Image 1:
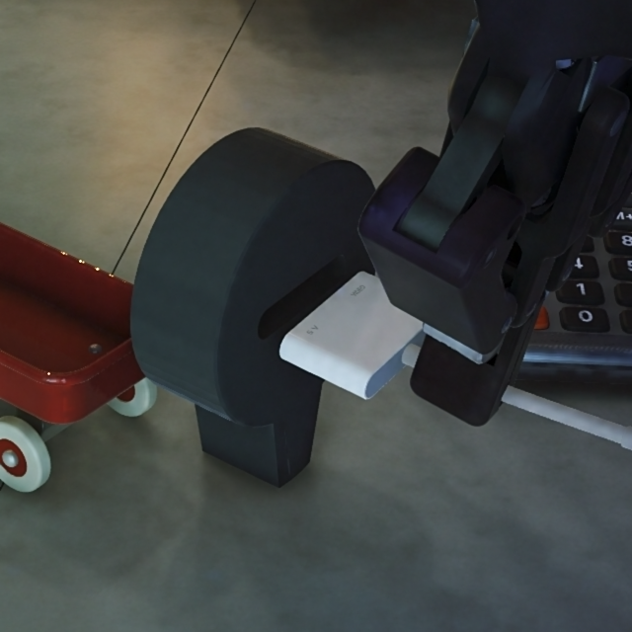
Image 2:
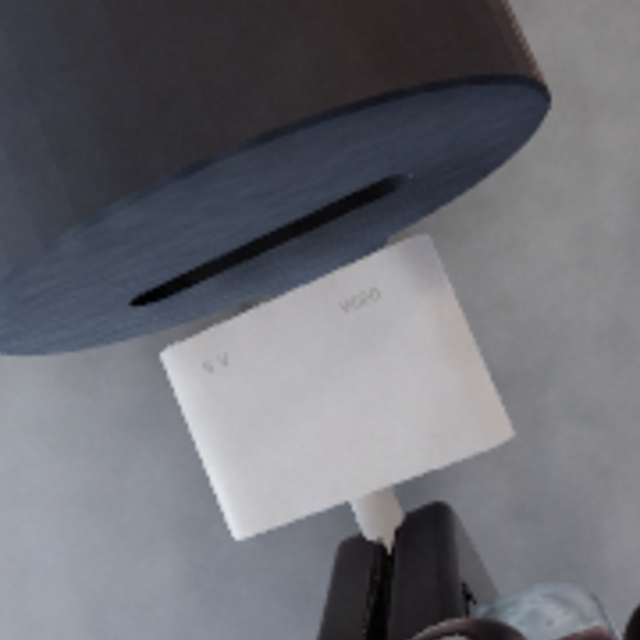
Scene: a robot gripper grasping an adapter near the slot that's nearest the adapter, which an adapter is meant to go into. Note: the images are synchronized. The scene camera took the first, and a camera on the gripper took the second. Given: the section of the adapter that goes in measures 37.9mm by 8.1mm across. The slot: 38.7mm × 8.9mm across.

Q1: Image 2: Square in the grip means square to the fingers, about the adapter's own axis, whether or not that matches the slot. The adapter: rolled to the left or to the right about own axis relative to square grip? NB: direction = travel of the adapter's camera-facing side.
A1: Left

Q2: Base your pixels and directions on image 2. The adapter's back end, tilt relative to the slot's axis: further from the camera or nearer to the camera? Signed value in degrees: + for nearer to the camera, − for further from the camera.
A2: -1.7

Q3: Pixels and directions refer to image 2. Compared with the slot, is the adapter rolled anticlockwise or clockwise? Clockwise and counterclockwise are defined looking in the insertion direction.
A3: Anticlockwise

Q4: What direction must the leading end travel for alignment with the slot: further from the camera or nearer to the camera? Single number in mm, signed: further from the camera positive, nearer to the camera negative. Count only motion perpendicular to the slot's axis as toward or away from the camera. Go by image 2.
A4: -2.4

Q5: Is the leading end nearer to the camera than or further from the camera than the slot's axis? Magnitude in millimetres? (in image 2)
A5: Further, 2.4 mm

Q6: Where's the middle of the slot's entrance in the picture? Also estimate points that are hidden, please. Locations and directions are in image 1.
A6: [302, 296]

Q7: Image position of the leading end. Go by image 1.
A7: [323, 314]

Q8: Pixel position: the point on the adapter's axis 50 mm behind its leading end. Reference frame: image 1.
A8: [488, 391]

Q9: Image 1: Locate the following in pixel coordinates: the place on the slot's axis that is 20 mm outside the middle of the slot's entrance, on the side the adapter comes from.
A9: [366, 323]

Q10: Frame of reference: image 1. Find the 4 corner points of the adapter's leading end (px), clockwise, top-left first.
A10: [279, 339], [365, 265], [364, 290], [279, 363]

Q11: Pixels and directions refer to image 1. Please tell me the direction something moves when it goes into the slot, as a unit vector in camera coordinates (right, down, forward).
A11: [-0.82, -0.35, 0.46]

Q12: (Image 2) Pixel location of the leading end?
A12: [288, 296]

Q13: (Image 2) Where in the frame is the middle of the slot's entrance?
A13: [265, 243]

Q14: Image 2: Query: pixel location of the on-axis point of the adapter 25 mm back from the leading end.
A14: [365, 482]

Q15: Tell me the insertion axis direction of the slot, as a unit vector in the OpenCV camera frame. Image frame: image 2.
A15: [-0.38, -0.92, 0.11]

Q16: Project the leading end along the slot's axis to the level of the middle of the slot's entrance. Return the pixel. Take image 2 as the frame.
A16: [267, 246]

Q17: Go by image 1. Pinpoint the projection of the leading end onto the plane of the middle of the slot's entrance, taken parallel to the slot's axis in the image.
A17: [301, 304]
